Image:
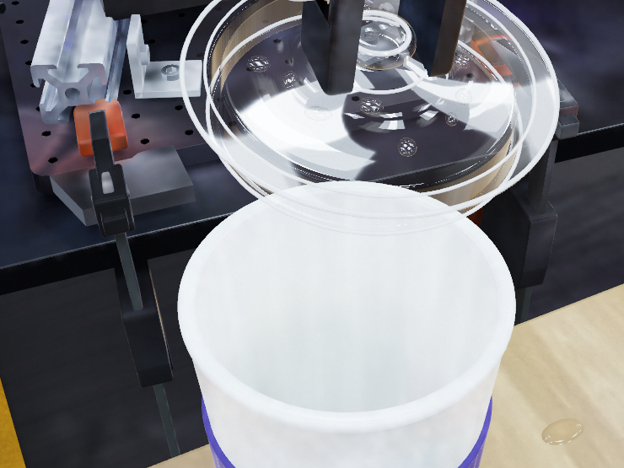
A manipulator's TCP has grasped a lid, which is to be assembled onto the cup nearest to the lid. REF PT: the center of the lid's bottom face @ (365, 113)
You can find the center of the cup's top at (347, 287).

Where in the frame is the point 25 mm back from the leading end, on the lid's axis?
(376, 39)
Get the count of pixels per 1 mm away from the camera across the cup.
2.7
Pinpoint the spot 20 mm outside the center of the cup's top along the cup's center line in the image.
(346, 232)
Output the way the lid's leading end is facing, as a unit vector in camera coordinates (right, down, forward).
[-0.10, 0.65, 0.76]
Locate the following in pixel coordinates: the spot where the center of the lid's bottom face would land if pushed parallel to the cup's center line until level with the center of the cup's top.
(364, 223)
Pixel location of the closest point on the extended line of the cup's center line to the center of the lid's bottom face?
(346, 175)
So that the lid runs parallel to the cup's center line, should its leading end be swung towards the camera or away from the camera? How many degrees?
towards, 7.8°
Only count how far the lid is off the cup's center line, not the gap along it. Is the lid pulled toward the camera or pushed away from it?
pushed
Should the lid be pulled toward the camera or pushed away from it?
pulled
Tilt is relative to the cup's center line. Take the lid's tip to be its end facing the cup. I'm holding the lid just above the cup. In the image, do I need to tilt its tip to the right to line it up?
Yes
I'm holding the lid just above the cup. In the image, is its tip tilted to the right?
No
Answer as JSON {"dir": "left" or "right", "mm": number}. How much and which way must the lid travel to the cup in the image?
{"dir": "left", "mm": 5}
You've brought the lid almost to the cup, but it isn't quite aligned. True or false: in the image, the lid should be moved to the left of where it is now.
True
